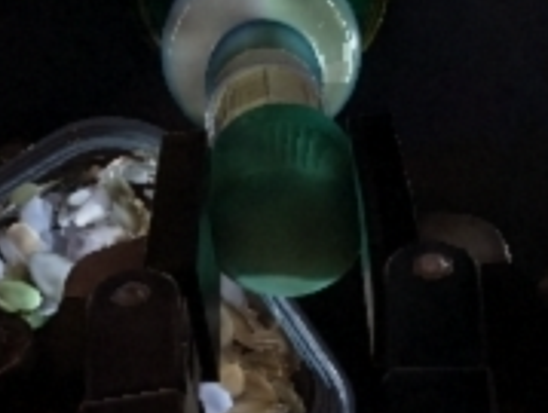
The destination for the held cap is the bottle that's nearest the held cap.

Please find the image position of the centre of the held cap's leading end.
(281, 165)

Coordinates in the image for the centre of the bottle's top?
(270, 150)

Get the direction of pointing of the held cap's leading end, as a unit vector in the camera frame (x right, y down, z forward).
[0.00, -0.58, 0.81]

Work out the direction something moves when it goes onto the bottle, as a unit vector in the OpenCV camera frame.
[-0.02, -0.43, 0.90]

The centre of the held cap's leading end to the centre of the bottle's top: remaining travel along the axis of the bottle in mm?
7.4 mm

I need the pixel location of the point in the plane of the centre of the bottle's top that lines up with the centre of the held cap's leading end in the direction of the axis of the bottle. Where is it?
(280, 150)

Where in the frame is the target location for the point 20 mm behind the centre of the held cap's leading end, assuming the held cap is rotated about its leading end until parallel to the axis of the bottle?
(287, 213)

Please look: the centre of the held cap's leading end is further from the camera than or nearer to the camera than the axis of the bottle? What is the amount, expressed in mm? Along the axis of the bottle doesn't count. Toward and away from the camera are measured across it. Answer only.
further, 0.3 mm

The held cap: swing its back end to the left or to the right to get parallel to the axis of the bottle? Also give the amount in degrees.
right, 2.0°

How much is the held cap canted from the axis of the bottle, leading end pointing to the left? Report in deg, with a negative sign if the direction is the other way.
-2.0

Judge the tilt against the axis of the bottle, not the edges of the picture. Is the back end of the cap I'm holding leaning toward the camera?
No.

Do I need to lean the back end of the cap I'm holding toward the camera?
Yes.

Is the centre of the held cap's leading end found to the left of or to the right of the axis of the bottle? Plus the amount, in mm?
right, 1.7 mm

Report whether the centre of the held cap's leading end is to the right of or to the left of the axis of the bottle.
right

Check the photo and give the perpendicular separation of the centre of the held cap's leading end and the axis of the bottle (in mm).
1.7 mm
